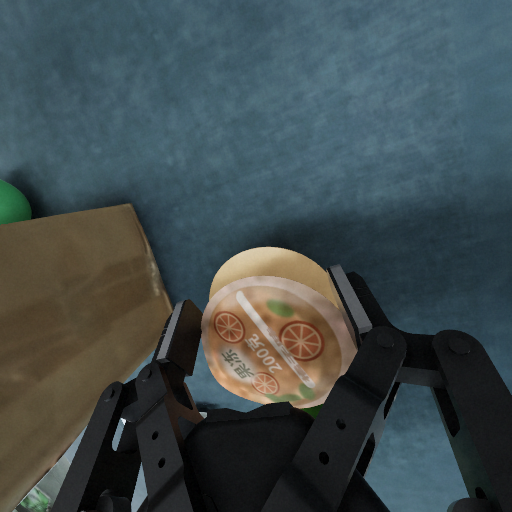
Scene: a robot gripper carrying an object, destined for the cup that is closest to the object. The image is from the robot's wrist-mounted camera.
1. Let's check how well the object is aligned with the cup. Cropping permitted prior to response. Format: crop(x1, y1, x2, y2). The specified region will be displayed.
crop(110, 150, 410, 450)
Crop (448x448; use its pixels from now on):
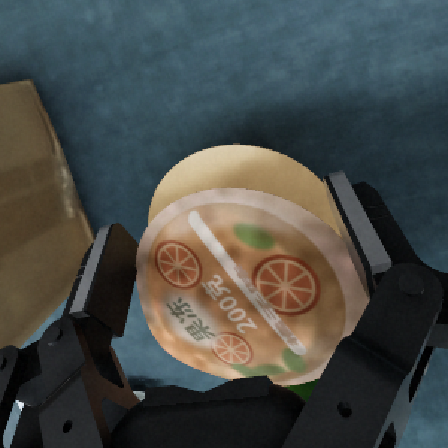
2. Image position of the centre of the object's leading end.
[236, 299]
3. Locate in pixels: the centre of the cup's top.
[237, 245]
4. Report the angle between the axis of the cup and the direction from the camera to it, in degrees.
35
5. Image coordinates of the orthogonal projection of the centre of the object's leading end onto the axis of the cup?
[225, 281]
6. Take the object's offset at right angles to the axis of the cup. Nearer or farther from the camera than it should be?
farther
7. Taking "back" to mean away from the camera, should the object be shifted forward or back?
forward
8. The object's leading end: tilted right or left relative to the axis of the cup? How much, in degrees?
1 deg right
